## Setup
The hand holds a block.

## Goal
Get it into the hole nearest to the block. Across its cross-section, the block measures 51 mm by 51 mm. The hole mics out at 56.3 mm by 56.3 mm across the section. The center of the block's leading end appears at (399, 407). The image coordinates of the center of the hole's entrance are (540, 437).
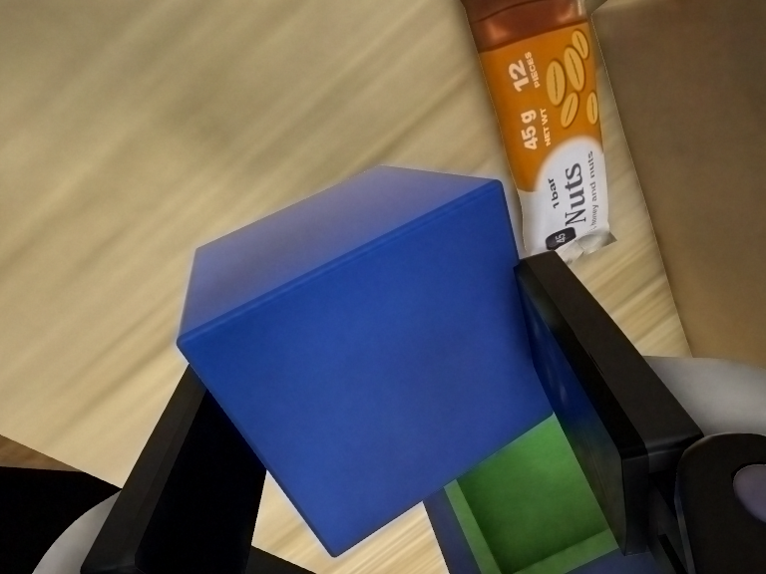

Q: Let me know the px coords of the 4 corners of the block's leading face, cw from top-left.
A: (288, 402), (436, 319), (556, 415), (333, 563)
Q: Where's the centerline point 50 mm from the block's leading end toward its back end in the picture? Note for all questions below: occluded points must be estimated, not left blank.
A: (315, 225)
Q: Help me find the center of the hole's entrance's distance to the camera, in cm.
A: 13.6 cm
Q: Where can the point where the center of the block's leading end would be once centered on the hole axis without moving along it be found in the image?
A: (528, 351)
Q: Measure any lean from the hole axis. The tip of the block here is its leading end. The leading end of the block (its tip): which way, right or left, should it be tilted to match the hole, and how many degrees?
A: Left, 4°
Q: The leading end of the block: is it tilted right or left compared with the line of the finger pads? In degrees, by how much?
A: right, 1°
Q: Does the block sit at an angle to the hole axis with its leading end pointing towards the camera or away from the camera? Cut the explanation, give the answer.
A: towards
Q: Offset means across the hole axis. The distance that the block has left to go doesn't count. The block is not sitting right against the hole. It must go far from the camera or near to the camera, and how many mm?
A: Far from the camera, by 9.7 mm.
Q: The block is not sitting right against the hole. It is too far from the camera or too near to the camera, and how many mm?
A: Too near to the camera, by 9.7 mm.
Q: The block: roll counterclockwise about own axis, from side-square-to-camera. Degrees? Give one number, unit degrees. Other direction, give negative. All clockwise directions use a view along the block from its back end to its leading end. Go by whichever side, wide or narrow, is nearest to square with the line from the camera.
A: 7
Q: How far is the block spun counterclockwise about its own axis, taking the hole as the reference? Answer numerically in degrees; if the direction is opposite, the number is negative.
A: 9
